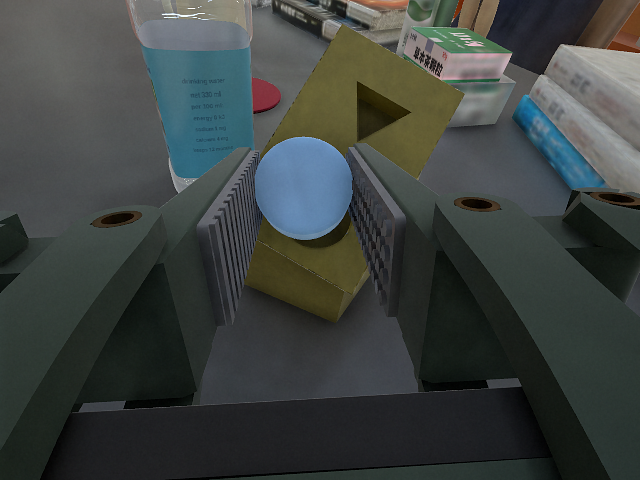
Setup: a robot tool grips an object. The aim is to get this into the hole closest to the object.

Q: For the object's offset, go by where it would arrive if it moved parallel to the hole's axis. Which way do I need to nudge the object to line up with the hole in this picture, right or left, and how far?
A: Right, 4.8 mm
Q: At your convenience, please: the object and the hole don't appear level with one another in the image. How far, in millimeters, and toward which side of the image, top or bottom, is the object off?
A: Toward the top, 1.3 mm
